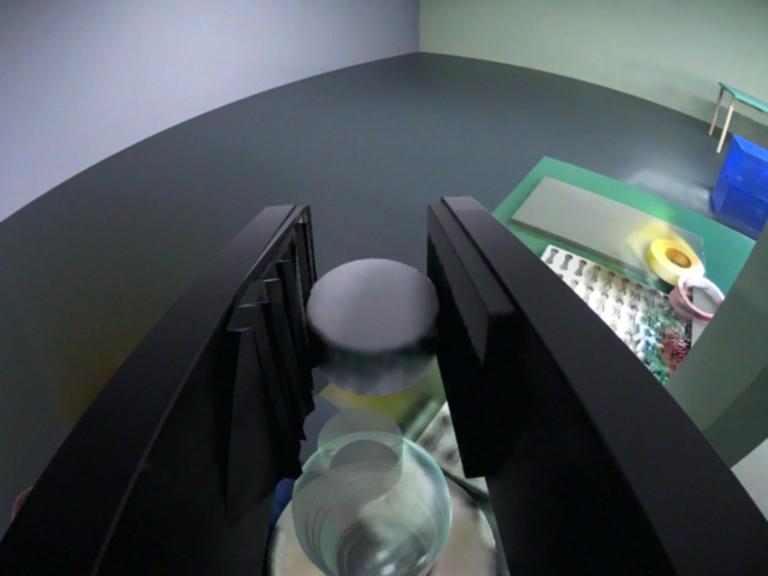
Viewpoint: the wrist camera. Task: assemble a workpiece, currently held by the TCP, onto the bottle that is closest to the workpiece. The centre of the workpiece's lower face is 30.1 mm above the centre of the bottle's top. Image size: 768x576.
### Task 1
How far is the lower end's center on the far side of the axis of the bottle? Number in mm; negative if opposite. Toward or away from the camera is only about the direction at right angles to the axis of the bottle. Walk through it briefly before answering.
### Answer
Lower end at (374, 347), bottle at (360, 442)
Gap along the axis ≈ 30.1 mm
Pushed straight on, it lands at (379, 419)
Its miss has a component of 21.7 px away from the camera
Scale that way ≈ 3.35 px/mm
Offset = 21.7 / 3.35 = 6.5 mm
So: 6.5
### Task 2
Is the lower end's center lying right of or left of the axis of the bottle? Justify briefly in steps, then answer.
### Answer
Lower end at (374, 347), bottle at (360, 442)
Gap along the axis ≈ 30.1 mm
Pushed straight on, it lands at (379, 419)
Its miss has a component of 21.6 px right
Scale that way ≈ 3.86 px/mm
Offset = 21.6 / 3.86 = 5.6 mm
So: right
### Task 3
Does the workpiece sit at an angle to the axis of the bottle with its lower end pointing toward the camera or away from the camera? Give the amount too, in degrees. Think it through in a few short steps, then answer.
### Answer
If it were straight, the workpiece would be seen about 40° from end-on
It's seen about 39° from end-on
Its tail end leans 40 - 39 = 1° toward the camera, so its lower end points away from the camera
So: away, 1 degree
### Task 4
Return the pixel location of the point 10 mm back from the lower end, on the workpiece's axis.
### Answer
(373, 313)
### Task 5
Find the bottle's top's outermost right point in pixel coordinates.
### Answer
(403, 438)
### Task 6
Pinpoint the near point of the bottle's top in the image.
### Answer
(364, 482)
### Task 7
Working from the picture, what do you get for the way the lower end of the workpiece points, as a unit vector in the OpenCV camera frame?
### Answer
[0.01, 0.73, 0.68]
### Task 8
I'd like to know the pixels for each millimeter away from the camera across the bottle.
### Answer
3.4
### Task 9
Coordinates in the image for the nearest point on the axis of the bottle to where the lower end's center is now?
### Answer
(349, 375)
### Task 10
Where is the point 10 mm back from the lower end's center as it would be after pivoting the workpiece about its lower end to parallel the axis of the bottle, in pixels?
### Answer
(372, 313)
